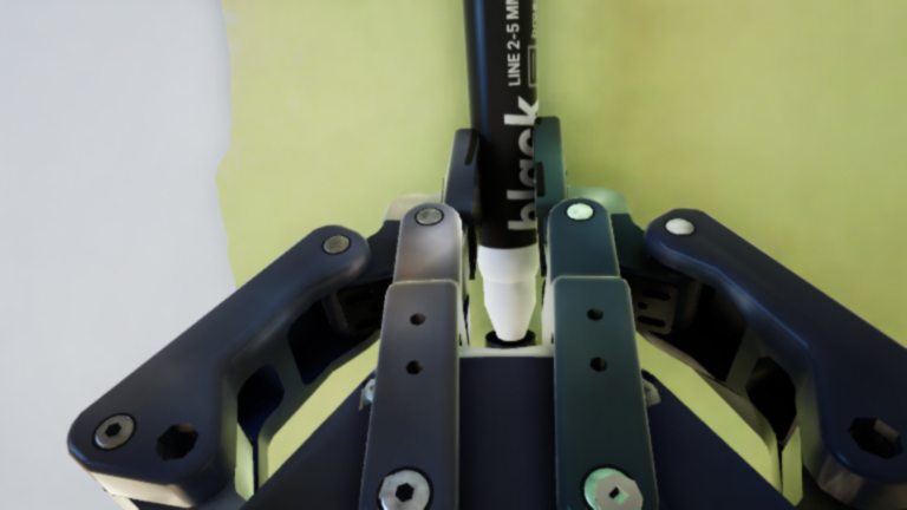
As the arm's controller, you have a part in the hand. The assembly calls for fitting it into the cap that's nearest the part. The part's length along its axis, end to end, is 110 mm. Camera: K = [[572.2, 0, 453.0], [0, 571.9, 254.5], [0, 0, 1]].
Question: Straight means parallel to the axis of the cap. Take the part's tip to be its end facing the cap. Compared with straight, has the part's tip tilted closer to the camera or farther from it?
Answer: Farther from the camera.

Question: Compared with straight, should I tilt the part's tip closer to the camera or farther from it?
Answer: Closer to the camera.

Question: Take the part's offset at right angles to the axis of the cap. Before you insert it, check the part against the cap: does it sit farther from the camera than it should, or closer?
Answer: Closer

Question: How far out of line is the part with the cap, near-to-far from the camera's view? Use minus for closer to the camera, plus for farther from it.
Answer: -2 mm

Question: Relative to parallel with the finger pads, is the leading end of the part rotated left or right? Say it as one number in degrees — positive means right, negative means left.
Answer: 1
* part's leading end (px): [511, 334]
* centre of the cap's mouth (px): [510, 337]
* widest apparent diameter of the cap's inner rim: 50 px
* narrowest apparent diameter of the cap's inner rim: 18 px
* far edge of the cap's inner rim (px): [509, 328]
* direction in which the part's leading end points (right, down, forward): [0.06, 0.95, 0.30]
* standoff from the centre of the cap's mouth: 1 mm
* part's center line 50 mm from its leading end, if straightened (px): [502, 160]
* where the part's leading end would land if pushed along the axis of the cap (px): [511, 339]
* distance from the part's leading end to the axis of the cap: 2 mm
